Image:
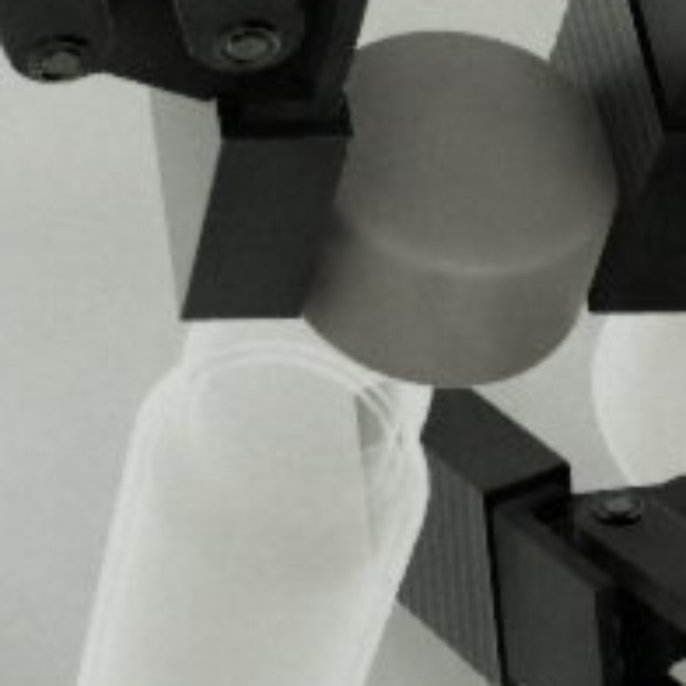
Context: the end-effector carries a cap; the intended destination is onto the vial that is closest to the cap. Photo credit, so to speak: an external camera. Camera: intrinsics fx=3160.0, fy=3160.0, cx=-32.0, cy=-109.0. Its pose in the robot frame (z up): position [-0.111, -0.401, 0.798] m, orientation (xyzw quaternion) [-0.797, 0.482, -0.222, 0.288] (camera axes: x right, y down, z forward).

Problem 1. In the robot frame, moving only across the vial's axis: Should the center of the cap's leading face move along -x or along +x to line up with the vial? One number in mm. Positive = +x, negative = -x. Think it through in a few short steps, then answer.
Move right ≈ -5.7 mm, along [0.13, -0.99, 0.00]
Move farther from the camera ≈ -6.2 mm, along [0.99, 0.13, 0.00]
x: -5.7 × 0.13 + -6.2 × 0.99 = -6.9 mm
So: -6.9
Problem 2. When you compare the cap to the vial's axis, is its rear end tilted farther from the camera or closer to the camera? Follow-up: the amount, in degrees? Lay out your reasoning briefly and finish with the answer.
Lower end at (429, 265)
10 mm back along its center line: (457, 166)
If it were straight, that would be at (458, 172)
The difference has a component of 5.4 px farther from the camera
At about 12.29 px/mm, that's 5.4 / 12.29 = 0.4 mm
Its rear end leans asin(0.4 / 10) = 2° that way, so its lower end points closer to the camera
So: 2 deg farther
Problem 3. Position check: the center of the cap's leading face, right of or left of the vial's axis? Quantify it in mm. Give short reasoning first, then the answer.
Lower end at (429, 265), vial at (311, 354)
Gap along the axis ≈ 4.7 mm
Pushed straight on, it lands at (416, 307)
Its miss has a component of 87.6 px right
Scale that way ≈ 15.42 px/mm
Offset = 87.6 / 15.42 = 5.7 mm
So: 5.7 mm right
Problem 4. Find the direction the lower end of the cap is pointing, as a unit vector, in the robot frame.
[-0.04, -0.02, -1.00]
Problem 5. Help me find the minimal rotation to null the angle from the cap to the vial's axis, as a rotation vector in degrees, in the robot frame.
[1, -2, 0]
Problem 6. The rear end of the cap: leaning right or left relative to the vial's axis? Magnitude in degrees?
1 deg left
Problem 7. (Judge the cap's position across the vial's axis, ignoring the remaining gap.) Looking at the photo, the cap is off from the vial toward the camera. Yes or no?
No
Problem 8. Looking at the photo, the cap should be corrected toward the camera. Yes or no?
Yes
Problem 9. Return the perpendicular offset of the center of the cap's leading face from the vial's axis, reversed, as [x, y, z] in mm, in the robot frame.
[-6.9, 4.8, 0.0]
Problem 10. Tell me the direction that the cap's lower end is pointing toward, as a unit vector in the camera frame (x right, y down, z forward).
[-0.08, 0.71, 0.70]
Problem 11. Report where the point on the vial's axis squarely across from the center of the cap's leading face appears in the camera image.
(322, 313)
